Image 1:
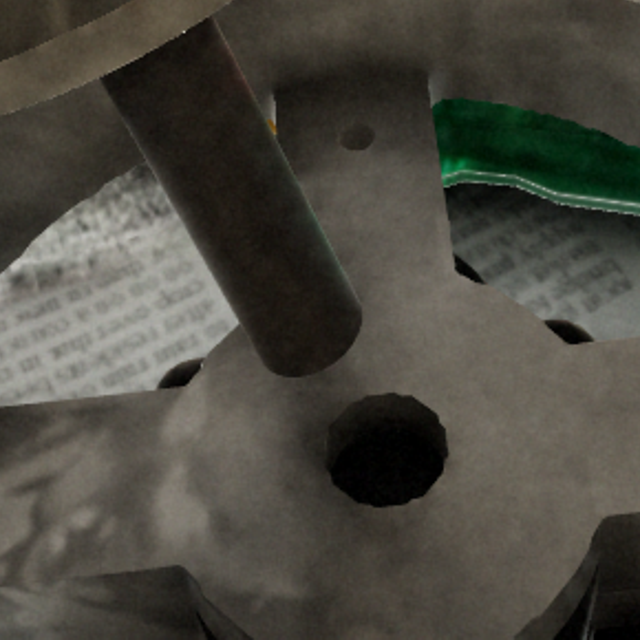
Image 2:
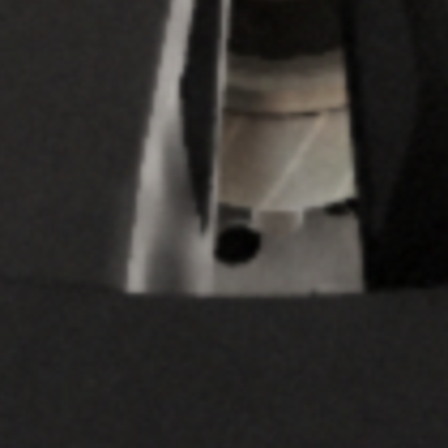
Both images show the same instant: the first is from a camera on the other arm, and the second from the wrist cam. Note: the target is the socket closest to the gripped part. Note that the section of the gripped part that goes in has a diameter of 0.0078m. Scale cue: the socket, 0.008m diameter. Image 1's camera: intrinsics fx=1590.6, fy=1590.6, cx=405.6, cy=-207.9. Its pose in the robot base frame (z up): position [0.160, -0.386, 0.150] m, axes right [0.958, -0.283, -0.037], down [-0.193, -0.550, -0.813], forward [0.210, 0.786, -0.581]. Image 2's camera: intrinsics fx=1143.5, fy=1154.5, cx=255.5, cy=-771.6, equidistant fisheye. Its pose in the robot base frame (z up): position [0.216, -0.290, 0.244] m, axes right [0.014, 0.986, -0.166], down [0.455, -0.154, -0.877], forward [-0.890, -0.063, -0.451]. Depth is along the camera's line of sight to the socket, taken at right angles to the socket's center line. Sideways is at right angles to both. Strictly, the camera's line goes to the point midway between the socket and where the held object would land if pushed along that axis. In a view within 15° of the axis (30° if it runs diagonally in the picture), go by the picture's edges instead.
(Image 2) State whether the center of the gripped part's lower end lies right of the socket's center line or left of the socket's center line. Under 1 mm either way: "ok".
right

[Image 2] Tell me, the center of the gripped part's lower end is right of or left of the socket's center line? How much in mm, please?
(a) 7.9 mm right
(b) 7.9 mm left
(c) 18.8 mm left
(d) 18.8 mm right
a

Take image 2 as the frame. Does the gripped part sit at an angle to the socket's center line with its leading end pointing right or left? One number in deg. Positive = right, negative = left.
-16

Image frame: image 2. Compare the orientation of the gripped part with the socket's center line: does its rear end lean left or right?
right

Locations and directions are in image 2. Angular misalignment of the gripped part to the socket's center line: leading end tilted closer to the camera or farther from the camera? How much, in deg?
7 degrees closer
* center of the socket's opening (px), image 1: [385, 448]
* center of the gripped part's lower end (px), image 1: [309, 329]
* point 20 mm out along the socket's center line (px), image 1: [371, 258]
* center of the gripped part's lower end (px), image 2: [277, 216]
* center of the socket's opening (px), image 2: [234, 242]
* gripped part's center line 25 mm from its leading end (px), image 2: [278, 136]
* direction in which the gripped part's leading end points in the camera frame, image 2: [0.01, 0.98, 0.21]
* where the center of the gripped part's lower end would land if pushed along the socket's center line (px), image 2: [282, 222]
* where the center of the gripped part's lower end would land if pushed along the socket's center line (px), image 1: [314, 368]

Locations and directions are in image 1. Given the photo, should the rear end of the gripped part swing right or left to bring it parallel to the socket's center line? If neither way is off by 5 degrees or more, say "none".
right

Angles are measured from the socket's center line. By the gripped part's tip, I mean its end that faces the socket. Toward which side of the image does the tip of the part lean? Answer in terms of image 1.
Right

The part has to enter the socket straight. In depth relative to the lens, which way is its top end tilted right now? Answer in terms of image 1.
Away from the lens

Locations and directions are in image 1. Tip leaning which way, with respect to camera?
Toward the camera.
